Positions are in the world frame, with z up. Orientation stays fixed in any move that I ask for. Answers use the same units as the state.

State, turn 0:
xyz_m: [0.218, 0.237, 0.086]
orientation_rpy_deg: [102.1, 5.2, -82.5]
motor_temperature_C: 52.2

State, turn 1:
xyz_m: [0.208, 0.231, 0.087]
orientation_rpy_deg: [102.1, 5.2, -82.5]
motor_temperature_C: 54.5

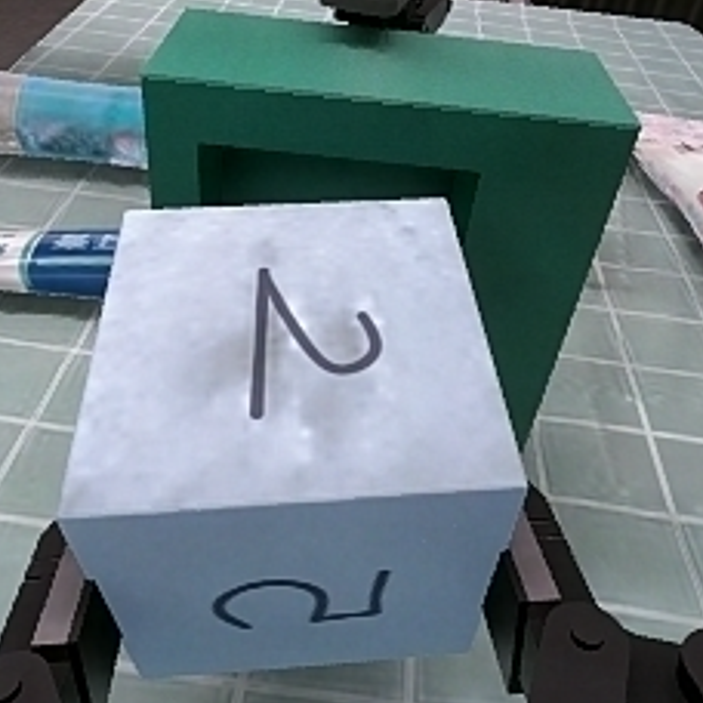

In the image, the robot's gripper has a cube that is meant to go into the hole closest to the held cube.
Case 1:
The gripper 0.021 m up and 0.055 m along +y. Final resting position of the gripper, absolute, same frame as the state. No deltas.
[0.208, 0.286, 0.108]

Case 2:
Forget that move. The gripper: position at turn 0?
[0.218, 0.237, 0.086]
